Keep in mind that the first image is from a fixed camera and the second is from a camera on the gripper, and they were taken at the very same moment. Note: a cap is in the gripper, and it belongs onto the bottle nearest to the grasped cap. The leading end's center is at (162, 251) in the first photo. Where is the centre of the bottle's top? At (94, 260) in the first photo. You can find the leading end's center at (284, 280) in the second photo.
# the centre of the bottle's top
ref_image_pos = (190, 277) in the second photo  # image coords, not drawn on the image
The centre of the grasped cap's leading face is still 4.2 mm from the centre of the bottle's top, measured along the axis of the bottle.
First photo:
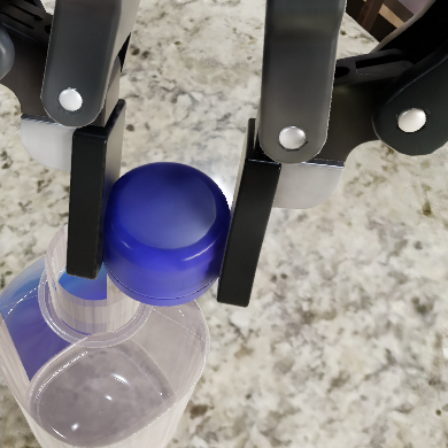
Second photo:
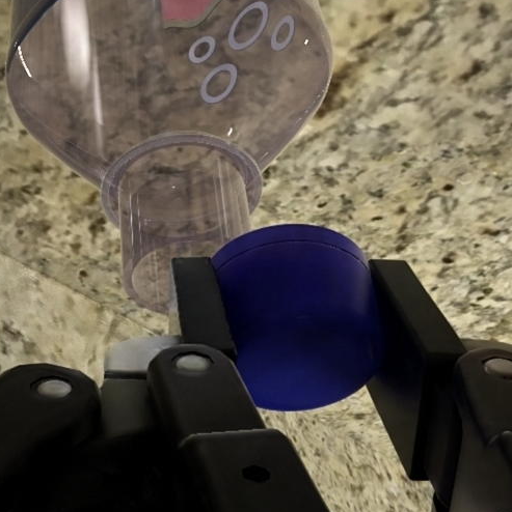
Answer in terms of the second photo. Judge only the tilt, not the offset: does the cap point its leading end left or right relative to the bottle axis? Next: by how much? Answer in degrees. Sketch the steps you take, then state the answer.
Leading end at (284, 280)
10 mm back along its center line: (290, 324)
If it were straight, that would be at (292, 326)
The difference has a component of 1.6 px left
At about 5.87 px/mm, that's 1.6 / 5.87 = 0.3 mm
Its rear end leans asin(0.3 / 10) = 2° that way, so its leading end points right
Answer: Right, 2 deg
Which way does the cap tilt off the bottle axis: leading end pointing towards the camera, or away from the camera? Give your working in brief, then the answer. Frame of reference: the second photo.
Leading end at (284, 280)
10 mm back along its center line: (290, 324)
If it were straight, that would be at (292, 326)
The difference has a component of 2.4 px towards the camera
At about 3.2 px/mm, that's 2.4 / 3.2 = 0.7 mm
Its rear end leans asin(0.7 / 10) = 4° that way, so its leading end points away from the camera
Answer: Away
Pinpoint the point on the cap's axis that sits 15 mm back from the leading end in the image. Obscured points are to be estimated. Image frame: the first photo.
(165, 218)
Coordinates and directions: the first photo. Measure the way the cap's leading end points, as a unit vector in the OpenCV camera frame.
[0.03, 0.51, 0.86]
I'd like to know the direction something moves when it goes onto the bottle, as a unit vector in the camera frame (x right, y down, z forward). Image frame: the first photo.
[0.01, 0.45, 0.89]
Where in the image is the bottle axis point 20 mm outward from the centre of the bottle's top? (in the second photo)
(200, 369)
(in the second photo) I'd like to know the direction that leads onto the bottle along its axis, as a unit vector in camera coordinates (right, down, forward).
[-0.04, -0.77, 0.64]
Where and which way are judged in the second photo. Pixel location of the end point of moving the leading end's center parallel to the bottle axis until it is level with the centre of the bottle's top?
(280, 262)
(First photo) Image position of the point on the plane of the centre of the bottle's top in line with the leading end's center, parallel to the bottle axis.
(161, 259)
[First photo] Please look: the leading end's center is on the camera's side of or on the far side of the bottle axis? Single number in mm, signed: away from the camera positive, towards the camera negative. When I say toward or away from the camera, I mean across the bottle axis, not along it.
1.4
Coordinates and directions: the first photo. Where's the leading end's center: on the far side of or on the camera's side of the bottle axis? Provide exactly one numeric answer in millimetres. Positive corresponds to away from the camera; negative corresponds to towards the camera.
1.4
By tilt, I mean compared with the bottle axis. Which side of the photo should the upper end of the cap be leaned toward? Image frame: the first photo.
The right.
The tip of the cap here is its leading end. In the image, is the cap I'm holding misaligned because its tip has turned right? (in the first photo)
Yes
